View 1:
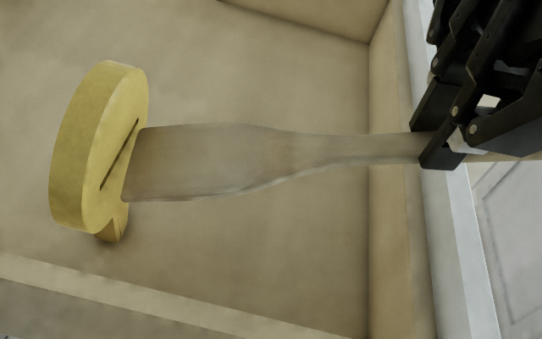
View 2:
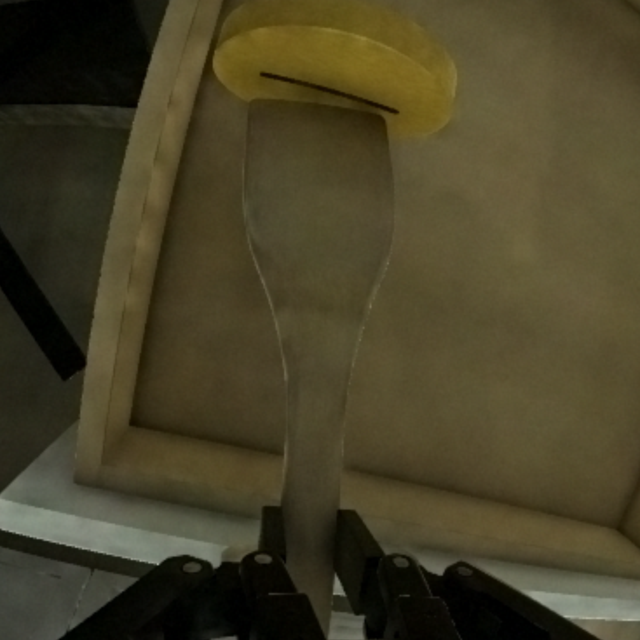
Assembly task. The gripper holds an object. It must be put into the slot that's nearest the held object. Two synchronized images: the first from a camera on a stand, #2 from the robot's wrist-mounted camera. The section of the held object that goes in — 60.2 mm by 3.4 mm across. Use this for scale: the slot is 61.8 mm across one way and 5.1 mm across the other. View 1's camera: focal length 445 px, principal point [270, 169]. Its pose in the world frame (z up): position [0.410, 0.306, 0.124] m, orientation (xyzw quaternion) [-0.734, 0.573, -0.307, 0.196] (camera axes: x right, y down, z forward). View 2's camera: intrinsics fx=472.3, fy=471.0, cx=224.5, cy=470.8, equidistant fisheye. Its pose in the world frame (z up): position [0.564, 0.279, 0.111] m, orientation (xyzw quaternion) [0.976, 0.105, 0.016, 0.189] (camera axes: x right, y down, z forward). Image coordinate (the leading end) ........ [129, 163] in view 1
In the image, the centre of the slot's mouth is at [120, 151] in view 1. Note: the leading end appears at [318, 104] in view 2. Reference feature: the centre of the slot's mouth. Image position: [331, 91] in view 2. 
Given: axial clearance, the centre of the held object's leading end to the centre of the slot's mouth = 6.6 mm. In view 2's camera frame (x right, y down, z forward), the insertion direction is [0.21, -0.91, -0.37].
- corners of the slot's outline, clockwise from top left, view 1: [138, 116], [138, 121], [99, 192], [99, 186]
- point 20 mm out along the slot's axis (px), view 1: [152, 160]
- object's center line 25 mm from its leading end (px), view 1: [169, 160]
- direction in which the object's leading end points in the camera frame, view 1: [-1.00, 0.05, 0.06]
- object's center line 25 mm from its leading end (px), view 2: [319, 147]
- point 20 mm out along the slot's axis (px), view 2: [322, 129]
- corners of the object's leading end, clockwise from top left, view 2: [255, 95], [380, 112], [378, 116], [254, 100]
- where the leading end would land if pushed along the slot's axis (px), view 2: [321, 92]
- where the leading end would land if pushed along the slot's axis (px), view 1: [118, 160]
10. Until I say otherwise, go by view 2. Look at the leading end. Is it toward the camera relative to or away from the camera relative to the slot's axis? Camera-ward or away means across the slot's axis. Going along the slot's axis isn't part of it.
away
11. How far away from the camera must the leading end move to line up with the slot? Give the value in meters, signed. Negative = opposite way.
-0.0037
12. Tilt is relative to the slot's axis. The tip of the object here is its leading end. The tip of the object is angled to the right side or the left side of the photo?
It is angled to the left side.
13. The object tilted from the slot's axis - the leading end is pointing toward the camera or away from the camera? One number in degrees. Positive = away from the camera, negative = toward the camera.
+17
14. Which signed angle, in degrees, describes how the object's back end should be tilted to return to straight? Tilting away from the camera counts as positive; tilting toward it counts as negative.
+17°
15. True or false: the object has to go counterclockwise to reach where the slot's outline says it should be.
False.
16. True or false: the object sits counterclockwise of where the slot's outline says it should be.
True.
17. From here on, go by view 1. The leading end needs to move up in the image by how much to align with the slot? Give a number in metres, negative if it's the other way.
+0.0054
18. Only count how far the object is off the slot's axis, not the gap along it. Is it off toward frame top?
No
